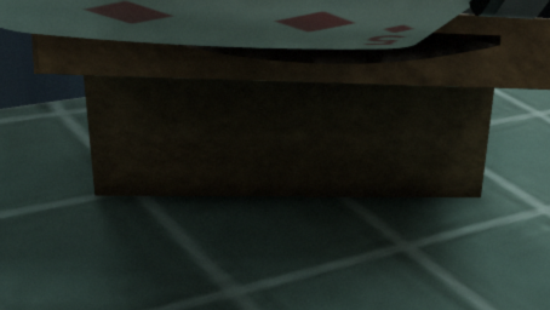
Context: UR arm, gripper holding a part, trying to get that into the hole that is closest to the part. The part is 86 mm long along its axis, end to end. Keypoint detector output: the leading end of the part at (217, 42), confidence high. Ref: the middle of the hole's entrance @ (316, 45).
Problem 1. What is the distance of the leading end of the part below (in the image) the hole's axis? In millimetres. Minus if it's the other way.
-1

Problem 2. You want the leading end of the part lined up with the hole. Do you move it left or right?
Right

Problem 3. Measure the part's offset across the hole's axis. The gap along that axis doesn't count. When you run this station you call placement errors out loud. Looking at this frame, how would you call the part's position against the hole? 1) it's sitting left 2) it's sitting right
1

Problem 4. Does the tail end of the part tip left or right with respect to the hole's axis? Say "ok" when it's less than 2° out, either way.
Right

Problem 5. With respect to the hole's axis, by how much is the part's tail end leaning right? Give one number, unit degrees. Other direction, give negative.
4

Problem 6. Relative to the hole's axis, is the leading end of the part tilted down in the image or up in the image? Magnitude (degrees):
Down, 11°
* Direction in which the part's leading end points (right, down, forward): [-0.28, -0.05, 0.96]

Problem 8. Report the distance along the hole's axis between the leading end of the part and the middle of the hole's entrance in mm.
Unclear from nearly end-on: roughly 10 to 27 mm. A side view would help.
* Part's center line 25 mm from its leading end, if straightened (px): (211, 51)
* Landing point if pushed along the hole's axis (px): (219, 38)
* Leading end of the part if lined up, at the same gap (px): (324, 50)
